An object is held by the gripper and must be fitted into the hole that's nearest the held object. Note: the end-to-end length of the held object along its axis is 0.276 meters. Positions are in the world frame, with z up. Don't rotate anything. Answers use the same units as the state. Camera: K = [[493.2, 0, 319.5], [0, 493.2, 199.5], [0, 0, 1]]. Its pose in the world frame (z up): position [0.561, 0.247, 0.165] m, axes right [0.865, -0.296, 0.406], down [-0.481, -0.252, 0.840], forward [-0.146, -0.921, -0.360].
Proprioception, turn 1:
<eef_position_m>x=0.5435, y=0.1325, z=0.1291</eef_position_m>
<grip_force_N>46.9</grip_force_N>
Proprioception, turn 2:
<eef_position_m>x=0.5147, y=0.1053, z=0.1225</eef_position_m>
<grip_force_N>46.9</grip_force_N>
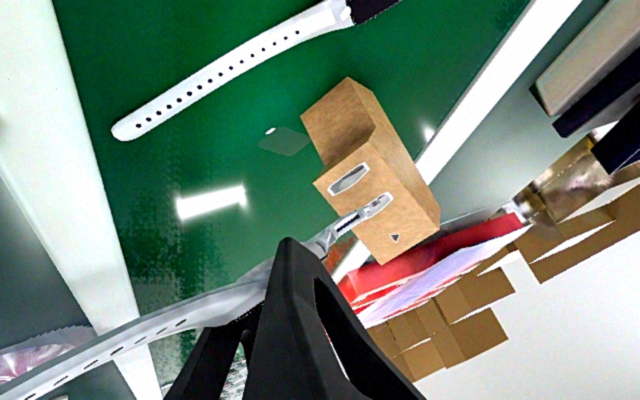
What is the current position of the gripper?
x=0.5147, y=0.1053, z=0.1225
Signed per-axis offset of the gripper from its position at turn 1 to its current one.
x=-0.0288, y=-0.0272, z=-0.0066
